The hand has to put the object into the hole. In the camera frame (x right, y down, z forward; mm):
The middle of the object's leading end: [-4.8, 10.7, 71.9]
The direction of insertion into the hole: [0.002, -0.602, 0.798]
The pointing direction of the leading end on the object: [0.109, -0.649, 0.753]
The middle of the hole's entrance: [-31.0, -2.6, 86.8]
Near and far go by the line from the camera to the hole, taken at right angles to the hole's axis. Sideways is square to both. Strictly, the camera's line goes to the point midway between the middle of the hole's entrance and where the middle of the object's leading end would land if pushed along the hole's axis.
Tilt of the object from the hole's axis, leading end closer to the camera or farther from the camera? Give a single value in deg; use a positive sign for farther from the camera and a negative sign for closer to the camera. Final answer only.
-6
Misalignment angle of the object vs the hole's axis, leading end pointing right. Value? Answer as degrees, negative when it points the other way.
5
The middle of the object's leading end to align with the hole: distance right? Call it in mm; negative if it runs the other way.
-25.3
